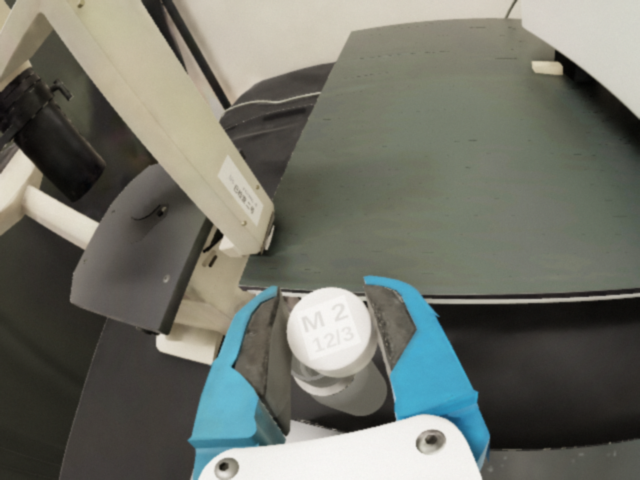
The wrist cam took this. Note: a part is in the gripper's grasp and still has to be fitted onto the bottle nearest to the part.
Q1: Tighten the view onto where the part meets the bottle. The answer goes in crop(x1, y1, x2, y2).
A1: crop(240, 200, 470, 430)
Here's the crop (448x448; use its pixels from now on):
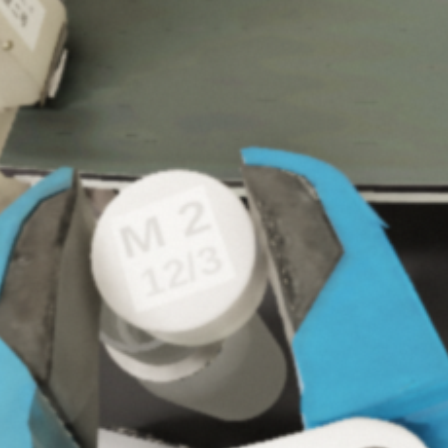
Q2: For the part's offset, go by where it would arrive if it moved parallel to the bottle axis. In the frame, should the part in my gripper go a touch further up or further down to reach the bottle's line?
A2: down
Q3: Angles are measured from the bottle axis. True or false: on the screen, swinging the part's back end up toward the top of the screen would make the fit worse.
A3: False
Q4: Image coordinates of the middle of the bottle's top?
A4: (137, 293)
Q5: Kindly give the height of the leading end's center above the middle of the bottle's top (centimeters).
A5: 0.81 cm
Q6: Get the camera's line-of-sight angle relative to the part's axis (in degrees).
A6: 15.7°
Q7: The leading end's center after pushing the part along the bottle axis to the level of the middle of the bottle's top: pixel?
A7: (199, 279)
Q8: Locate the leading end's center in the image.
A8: (192, 270)
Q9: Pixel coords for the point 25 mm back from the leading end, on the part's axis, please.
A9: (172, 250)
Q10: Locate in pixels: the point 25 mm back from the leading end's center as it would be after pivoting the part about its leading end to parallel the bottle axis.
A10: (165, 238)
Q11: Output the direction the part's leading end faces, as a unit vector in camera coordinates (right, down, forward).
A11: [0.24, 0.48, 0.84]
